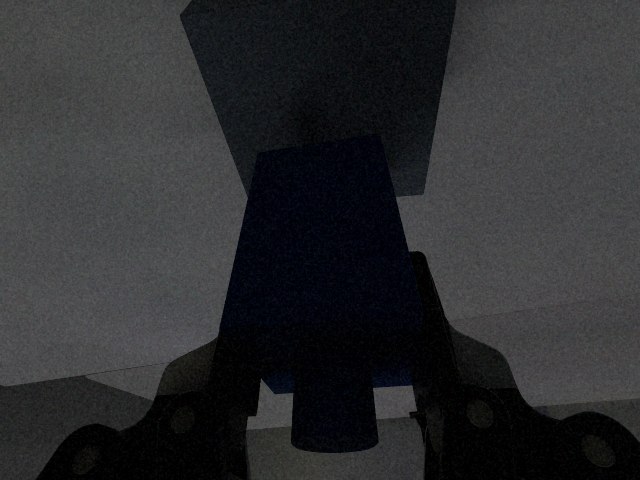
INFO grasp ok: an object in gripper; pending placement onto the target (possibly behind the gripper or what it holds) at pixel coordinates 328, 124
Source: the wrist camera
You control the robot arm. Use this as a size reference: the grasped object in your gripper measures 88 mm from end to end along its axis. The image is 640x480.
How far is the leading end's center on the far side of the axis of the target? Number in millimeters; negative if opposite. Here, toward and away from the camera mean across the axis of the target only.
+14.0

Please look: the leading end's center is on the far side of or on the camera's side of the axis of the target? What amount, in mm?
14.0 mm to the far side

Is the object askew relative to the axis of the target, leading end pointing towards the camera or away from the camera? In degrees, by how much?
2.6° away

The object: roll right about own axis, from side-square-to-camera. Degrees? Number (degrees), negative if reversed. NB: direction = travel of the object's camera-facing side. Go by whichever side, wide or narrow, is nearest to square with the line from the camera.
-8.0

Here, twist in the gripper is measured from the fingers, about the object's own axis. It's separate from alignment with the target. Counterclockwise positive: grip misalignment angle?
+5.1°

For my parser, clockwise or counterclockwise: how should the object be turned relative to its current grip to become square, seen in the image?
clockwise

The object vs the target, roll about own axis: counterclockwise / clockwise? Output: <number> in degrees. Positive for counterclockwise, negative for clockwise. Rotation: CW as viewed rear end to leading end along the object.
+3.9

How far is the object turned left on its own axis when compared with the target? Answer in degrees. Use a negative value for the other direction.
+3.9
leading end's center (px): (327, 190)
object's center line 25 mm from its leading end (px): (328, 236)
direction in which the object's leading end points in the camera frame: [0.00, -0.74, 0.67]
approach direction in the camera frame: [0.00, -0.77, 0.64]
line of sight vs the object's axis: 39.2°
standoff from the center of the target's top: 25.4 mm
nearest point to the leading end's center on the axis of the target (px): (329, 162)
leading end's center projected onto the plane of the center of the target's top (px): (326, 153)
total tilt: 2.6°
